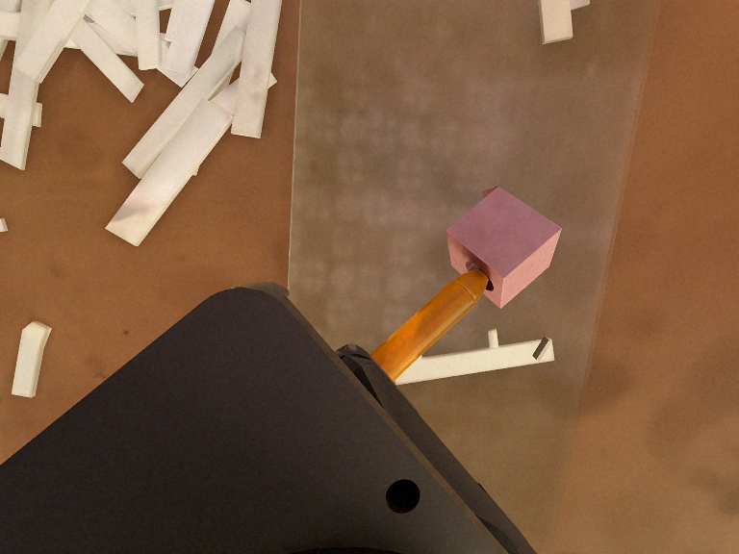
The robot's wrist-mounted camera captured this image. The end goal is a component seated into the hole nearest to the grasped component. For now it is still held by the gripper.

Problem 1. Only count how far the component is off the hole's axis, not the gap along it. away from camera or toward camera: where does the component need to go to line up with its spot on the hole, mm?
away from camera, 8.3 mm

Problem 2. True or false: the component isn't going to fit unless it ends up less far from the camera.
False

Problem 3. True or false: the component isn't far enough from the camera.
True

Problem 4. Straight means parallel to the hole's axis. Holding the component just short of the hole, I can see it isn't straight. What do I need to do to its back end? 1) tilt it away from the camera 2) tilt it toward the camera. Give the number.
1

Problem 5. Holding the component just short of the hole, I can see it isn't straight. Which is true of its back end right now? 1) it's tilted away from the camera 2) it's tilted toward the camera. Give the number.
2

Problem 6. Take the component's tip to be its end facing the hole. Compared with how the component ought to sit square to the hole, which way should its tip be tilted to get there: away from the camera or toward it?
Toward it

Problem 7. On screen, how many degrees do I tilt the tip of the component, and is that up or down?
2°, down
